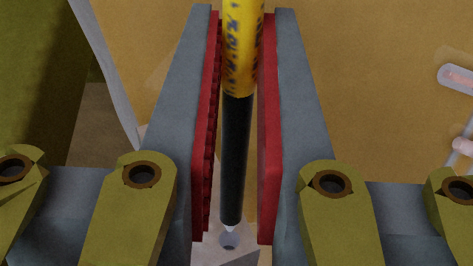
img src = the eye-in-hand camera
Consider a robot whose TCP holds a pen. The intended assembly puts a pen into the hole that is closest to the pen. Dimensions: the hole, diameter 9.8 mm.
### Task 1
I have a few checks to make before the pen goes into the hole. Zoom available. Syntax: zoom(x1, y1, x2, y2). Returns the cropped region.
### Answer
zoom(180, 166, 280, 266)
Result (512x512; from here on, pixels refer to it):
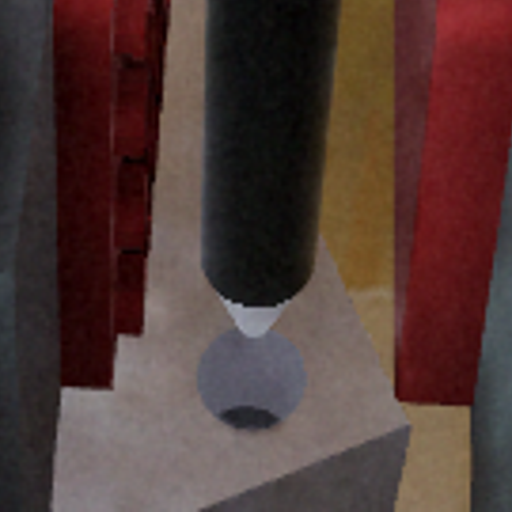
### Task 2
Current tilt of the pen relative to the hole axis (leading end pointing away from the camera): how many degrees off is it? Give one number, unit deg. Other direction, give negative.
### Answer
-3
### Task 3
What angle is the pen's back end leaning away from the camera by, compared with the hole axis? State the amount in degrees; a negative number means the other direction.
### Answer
3
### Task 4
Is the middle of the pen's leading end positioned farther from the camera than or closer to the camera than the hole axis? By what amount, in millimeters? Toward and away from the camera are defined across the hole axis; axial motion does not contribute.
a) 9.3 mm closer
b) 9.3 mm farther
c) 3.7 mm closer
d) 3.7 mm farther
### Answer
c
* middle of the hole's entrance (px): [251, 377]
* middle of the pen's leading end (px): [253, 329]
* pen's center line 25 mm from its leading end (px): [262, 186]
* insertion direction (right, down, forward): [-0.04, 0.53, 0.84]
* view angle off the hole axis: 21 degrees
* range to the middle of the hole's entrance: 24.9 cm
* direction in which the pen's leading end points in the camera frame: [-0.04, 0.58, 0.81]
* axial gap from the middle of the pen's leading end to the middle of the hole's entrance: 20.6 mm
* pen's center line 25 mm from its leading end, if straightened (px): [261, 203]
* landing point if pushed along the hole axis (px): [247, 417]
